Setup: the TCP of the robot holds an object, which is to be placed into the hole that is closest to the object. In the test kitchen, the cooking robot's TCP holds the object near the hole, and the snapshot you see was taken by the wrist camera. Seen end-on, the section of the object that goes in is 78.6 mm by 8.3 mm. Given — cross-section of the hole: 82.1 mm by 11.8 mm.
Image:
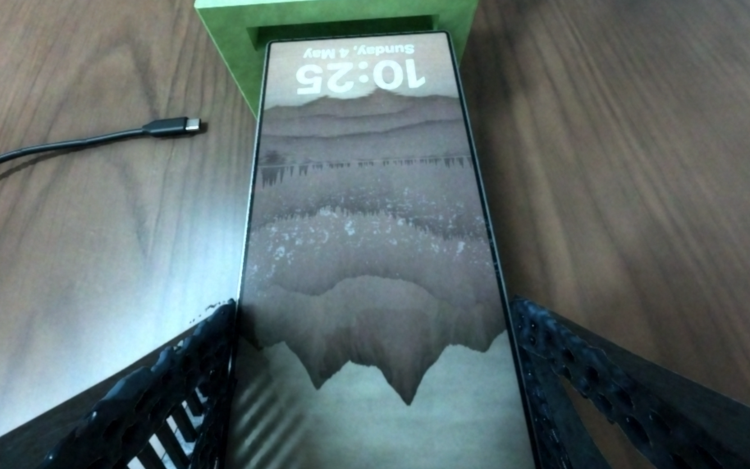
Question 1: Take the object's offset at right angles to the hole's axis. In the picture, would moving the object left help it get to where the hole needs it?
Yes

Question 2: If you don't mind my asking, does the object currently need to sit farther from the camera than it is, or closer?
closer

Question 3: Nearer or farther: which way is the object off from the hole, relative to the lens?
Farther
